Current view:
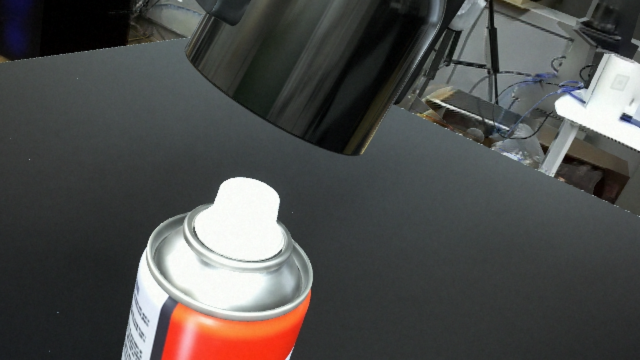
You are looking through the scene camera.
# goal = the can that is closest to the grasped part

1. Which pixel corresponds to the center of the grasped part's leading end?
[277, 99]
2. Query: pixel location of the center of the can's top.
[250, 191]
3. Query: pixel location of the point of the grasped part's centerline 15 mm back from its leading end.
[306, 49]
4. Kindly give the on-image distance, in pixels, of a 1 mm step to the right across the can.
3.5
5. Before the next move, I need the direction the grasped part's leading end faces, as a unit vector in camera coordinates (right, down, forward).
[-0.51, 0.81, 0.28]
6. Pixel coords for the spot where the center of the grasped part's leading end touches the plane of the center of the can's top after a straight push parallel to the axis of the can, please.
[251, 192]
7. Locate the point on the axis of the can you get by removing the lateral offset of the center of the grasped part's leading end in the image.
[276, 98]
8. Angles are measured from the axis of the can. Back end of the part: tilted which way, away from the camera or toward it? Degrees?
Away from the camera, 7.6°
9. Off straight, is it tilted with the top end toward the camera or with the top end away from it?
Top away
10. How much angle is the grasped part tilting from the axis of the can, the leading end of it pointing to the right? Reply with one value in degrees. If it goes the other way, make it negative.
-14.2
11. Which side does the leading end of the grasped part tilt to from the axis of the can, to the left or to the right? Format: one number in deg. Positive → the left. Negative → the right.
14.2
